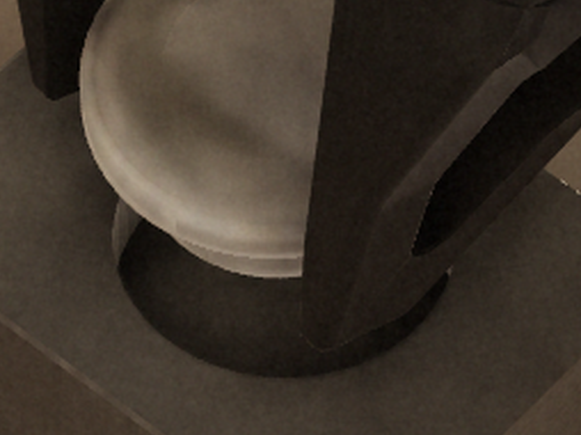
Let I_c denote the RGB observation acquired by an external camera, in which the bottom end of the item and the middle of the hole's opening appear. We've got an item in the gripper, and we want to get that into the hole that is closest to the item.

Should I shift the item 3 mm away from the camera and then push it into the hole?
Not yet. That move goes the wrong way. Tilt the item's upper end 2.3° right and 3.5° away from the camera, pivoting on its bottom. Move the item 3 mm towards the camera. Then push it straight in.
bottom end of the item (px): [280, 160]
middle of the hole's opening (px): [284, 235]
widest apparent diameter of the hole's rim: 343 px
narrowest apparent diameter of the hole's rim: 277 px
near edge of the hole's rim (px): [279, 378]
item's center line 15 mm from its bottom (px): [276, 82]
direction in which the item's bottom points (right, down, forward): [-0.02, 0.59, 0.81]
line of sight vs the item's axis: 33.3°
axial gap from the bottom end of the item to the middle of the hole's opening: 10 mm
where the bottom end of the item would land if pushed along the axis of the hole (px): [278, 212]
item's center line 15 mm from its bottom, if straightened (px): [282, 75]
